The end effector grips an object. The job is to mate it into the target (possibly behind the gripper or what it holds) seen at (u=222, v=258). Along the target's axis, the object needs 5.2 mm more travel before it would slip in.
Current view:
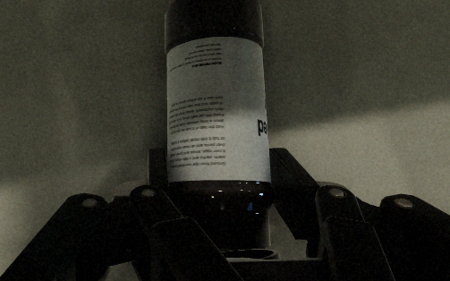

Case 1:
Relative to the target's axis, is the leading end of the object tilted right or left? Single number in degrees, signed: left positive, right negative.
8
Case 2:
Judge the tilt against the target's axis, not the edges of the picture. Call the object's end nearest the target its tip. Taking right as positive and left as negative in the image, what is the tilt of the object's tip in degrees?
-8°
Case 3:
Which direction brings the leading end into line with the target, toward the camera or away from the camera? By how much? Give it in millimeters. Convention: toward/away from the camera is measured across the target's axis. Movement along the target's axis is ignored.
Can't tell exactly from this view: somewhere between 13.0 mm toward and 0.0 mm. I'd look again from closer, or from another side.
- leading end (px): (220, 243)
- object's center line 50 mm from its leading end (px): (216, 124)
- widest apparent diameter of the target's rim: 102 px
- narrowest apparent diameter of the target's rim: 13 px
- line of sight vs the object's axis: 85°
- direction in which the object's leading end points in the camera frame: [-0.01, 0.97, -0.23]
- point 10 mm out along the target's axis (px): (217, 232)
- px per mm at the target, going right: 2.5
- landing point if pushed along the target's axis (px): (222, 257)
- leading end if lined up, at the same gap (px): (219, 244)
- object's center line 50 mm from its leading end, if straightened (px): (199, 126)
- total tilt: 8°
